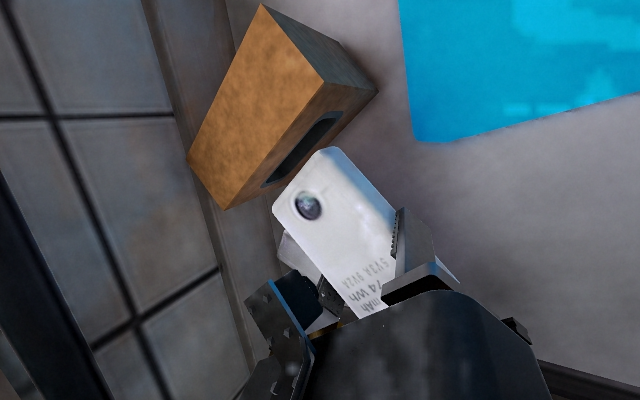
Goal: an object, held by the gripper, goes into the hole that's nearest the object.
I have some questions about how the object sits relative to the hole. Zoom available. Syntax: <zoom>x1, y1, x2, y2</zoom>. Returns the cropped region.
<zoom>140, 80, 390, 330</zoom>
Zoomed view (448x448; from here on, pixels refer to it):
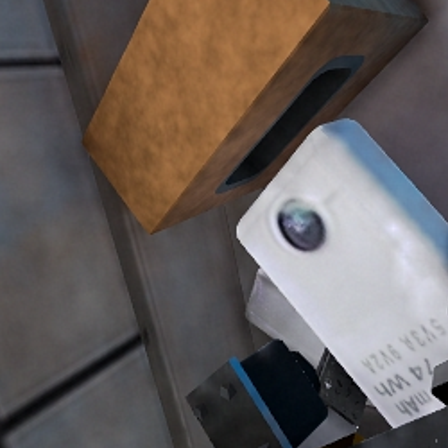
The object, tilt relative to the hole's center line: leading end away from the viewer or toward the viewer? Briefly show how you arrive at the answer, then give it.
If it were straight, the object would be seen about 79° from end-on
It's seen about 76° from end-on
Its back end leans 79 - 76 = 3° toward the viewer, so its leading end points away from the viewer
So: Away
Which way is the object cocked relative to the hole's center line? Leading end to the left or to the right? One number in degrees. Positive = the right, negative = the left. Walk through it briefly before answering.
Leading end at (285, 173)
50 mm back along its center line: (366, 269)
If it were straight, that would be at (361, 272)
The difference has a component of 6.4 px to the right
At about 2.54 px/mm, that's 6.4 / 2.54 = 2.5 mm
Its back end leans asin(2.5 / 50) = 3° that way, so its leading end points to the left
So: -3
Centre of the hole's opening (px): (285, 130)
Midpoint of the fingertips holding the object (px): (415, 300)
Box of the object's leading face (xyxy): [232, 114, 344, 226]
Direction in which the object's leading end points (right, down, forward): [-0.65, -0.76, 0.11]
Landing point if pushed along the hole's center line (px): (264, 146)
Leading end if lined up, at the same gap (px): (306, 157)
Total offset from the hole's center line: 10.7 mm
